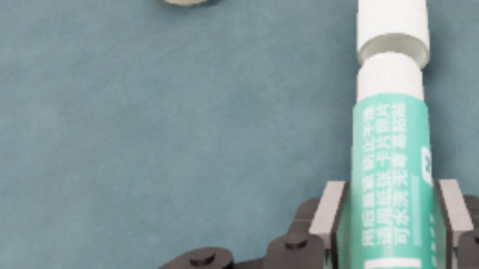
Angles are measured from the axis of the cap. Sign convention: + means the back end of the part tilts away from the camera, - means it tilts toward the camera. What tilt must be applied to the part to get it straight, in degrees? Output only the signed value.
-2.4
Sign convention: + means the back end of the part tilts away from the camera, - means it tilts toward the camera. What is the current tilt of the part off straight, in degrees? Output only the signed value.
+2.4
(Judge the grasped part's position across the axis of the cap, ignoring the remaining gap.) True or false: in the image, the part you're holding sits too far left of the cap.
True
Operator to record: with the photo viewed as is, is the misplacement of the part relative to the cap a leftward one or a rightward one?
Leftward
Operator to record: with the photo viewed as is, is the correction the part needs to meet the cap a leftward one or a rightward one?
Rightward
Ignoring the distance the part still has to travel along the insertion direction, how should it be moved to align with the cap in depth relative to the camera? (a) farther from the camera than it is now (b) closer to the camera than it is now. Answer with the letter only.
a
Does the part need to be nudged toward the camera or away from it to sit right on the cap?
Away from it
